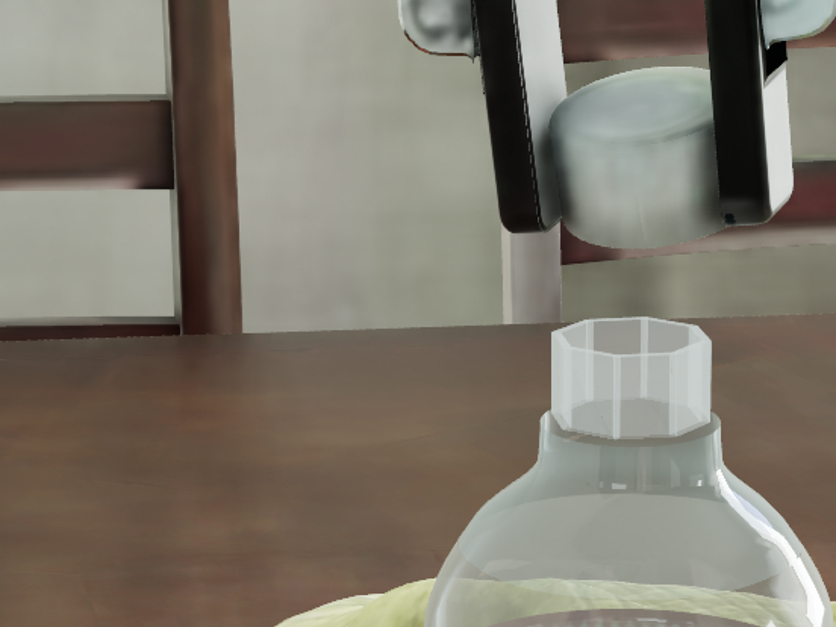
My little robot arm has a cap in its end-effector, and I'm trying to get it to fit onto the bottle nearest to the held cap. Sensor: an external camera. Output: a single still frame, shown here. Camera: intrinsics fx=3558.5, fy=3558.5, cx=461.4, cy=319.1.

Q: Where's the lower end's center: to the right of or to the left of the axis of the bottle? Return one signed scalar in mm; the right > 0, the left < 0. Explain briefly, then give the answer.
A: Lower end at (661, 204), bottle at (631, 336)
Gap along the axis ≈ 21.2 mm
Pushed straight on, it lands at (659, 341)
Its miss has a component of 28.8 px to the right
Scale that way ≈ 6.58 px/mm
Offset = 28.8 / 6.58 = 4.4 mm
Final answer: 4.4
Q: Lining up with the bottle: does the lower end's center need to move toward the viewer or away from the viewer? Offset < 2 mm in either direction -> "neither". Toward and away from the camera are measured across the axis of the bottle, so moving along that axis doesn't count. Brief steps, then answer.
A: Lower end at (661, 204), bottle at (631, 336)
Gap along the axis ≈ 21.2 mm
Pushed straight on, it lands at (659, 341)
Its miss has a component of 4.6 px toward the viewer
Scale that way ≈ 1.68 px/mm
Offset = 4.6 / 1.68 = 2.7 mm
Final answer: away
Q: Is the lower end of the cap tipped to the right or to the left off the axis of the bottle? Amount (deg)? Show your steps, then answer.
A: Lower end at (661, 204)
10 mm back along its center line: (651, 144)
If it were straight, that would be at (661, 139)
The difference has a component of 10.4 px to the left
At about 6.71 px/mm, that's 10.4 / 6.71 = 1.5 mm
Its top leans asin(1.5 / 10) = 9° that way, so its lower end points to the right
Final answer: right, 9 degrees
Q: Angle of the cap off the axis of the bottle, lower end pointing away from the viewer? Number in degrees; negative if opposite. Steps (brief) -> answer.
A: If it were straight, the cap would be seen about 77° from end-on
It's seen about 65° from end-on
Its top leans 77 - 65 = 12° toward the viewer, so its lower end points away from the viewer
Final answer: 12
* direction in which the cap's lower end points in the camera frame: [0.17, 0.88, 0.44]
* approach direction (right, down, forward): [0.00, 0.97, 0.25]
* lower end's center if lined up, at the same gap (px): (632, 200)
